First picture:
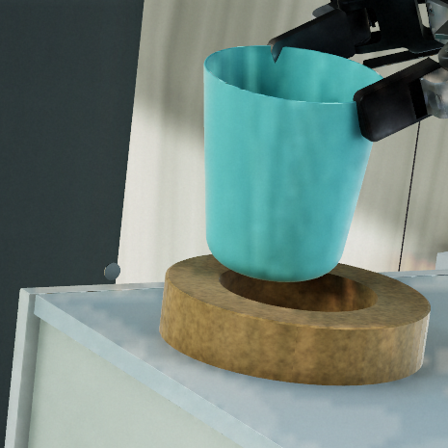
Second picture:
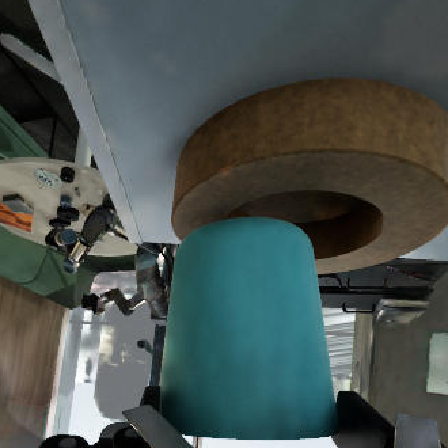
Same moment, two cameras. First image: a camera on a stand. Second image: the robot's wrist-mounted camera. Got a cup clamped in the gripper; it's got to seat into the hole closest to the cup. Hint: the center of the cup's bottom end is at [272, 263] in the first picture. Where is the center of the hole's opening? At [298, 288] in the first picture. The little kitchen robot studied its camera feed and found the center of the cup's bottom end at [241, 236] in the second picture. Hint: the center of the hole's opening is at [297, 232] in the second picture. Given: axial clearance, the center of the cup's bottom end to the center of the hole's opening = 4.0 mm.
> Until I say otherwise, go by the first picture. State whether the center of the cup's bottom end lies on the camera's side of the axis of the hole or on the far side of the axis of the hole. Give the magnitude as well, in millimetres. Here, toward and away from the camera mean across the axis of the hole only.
20.6 mm to the far side
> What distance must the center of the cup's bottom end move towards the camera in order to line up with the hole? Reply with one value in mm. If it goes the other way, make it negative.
20.6
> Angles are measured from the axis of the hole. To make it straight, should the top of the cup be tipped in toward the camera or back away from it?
It should be tipped 7 degrees back away from the camera.
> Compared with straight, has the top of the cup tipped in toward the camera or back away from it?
It has tipped 7 degrees in toward the camera.
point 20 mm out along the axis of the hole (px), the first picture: [304, 242]
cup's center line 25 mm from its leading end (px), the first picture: [279, 208]
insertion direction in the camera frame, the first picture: [-0.13, 0.95, 0.29]
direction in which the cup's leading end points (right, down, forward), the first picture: [-0.13, 0.90, 0.40]
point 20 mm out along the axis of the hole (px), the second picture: [293, 276]
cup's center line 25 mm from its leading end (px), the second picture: [241, 292]
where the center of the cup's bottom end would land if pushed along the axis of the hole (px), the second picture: [242, 227]
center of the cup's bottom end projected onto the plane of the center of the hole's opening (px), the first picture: [271, 272]
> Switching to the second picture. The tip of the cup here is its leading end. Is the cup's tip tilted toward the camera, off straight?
Yes.
